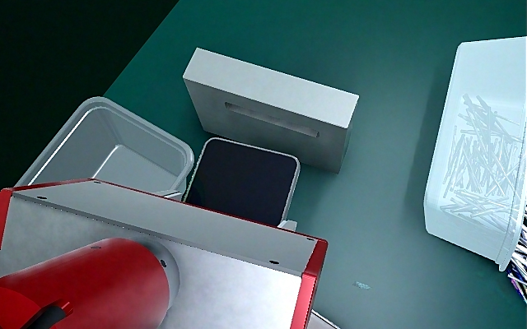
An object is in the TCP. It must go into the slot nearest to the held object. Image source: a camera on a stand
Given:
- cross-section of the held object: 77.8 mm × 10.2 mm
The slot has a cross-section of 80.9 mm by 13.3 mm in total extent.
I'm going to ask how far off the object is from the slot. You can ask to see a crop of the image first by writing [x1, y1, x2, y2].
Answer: [180, 70, 360, 250]
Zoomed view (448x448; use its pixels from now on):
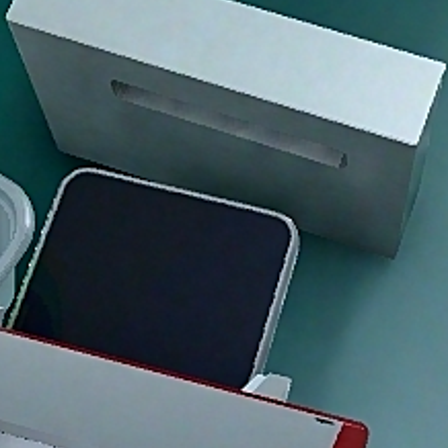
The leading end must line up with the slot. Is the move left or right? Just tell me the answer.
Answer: right
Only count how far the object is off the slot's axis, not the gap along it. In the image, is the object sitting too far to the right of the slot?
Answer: No
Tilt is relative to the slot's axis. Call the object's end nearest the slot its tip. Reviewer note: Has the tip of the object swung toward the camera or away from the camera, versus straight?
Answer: The tip has swung 4° away from the camera.
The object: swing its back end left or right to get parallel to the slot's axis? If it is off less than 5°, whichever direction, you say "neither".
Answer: neither
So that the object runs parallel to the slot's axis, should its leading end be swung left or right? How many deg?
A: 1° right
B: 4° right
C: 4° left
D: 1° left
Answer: B
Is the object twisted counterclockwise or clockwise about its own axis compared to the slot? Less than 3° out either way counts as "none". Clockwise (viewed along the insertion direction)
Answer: none
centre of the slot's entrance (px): x=227, y=124
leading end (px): x=185, y=193
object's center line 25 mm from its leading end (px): x=162, y=264
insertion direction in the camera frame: [0.36, -0.88, 0.32]
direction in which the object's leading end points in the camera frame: [0.28, -0.88, 0.38]
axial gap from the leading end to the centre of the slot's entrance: 28 mm
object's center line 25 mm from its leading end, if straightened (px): x=156, y=263
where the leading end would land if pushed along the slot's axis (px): x=217, y=118
